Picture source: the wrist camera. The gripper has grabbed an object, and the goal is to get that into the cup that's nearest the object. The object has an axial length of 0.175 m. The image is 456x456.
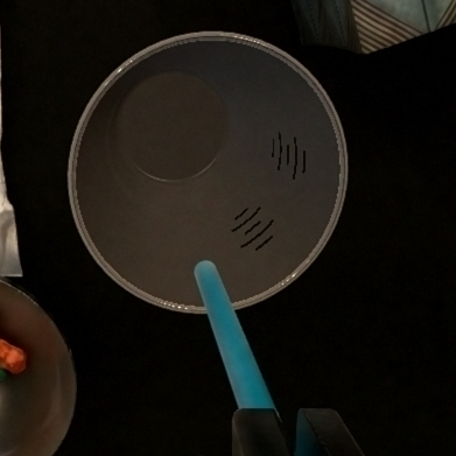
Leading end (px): [205, 270]
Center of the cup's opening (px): [208, 179]
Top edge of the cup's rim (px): [212, 37]
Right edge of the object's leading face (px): [216, 270]
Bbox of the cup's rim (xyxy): [75, 39, 342, 308]
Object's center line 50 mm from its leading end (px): [223, 318]
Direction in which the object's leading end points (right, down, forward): [-0.03, -0.36, 0.93]
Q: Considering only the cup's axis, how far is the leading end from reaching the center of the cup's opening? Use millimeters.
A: Can't tell exactly when looking along the axis: roughly 23 to 58 mm. A side view would help.
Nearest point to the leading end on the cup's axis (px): [222, 199]
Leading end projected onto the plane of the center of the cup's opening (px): [193, 243]
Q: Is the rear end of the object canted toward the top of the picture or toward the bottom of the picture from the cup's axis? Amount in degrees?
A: Down, 1°
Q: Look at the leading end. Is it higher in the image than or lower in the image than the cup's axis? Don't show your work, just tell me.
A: Lower
